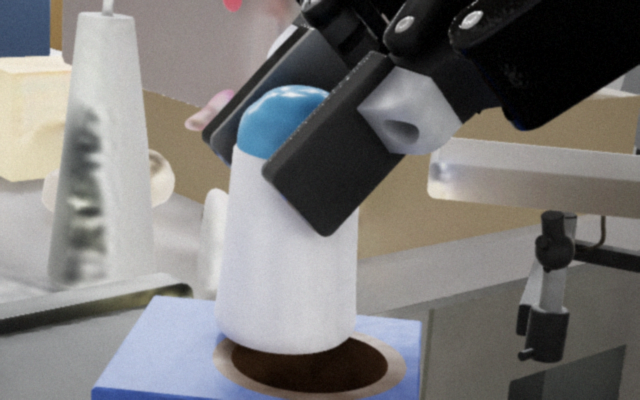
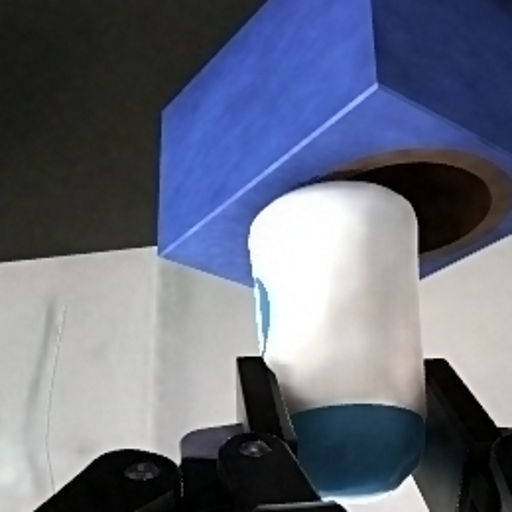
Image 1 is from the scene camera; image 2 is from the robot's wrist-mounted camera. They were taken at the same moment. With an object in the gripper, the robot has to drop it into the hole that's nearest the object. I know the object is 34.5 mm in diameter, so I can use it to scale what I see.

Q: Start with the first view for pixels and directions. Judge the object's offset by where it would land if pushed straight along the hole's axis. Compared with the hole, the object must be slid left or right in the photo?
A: Right
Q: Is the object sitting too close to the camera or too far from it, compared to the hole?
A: Too far
